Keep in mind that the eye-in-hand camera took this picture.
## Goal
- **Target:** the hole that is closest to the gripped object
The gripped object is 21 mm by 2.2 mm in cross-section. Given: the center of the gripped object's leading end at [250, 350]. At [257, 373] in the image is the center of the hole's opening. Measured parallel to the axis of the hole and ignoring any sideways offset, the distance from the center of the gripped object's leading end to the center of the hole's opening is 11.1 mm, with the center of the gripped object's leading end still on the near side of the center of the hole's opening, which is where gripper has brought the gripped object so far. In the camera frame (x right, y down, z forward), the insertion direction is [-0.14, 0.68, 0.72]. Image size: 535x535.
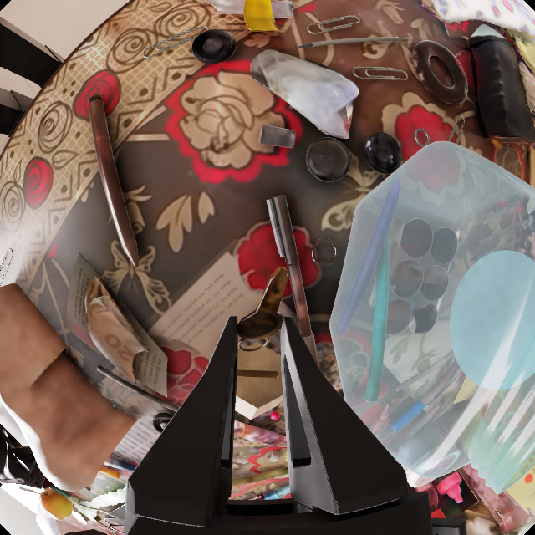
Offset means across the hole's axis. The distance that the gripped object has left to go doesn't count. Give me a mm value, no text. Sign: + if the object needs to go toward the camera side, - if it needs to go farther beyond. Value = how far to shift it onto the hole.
7
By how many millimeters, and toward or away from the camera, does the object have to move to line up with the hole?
7 mm toward the camera.
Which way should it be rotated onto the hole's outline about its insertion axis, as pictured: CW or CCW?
CW
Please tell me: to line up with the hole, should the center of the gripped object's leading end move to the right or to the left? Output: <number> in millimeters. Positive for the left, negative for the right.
-6
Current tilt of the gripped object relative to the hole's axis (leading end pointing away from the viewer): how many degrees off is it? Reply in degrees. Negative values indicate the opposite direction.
-7
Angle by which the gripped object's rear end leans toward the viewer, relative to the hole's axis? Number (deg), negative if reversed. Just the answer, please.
-7
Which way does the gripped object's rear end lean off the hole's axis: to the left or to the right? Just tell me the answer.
right
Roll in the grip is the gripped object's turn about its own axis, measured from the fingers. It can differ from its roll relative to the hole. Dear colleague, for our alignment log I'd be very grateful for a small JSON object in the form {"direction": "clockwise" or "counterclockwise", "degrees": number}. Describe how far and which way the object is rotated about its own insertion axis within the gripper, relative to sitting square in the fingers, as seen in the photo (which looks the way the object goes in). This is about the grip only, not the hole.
{"direction": "counterclockwise", "degrees": 13}
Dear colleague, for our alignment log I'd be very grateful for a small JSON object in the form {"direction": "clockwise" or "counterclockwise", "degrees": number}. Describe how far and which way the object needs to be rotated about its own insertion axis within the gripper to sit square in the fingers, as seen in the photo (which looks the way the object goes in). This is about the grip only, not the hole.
{"direction": "clockwise", "degrees": 13}
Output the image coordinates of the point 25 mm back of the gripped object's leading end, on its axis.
[262, 321]
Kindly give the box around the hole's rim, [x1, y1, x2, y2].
[235, 369, 278, 377]
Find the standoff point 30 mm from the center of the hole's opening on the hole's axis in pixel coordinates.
[264, 350]
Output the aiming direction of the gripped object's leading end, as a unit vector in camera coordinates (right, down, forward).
[-0.24, 0.74, 0.63]
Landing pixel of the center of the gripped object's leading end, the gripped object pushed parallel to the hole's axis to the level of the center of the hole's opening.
[248, 359]
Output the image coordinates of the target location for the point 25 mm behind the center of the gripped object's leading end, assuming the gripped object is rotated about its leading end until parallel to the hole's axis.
[255, 326]
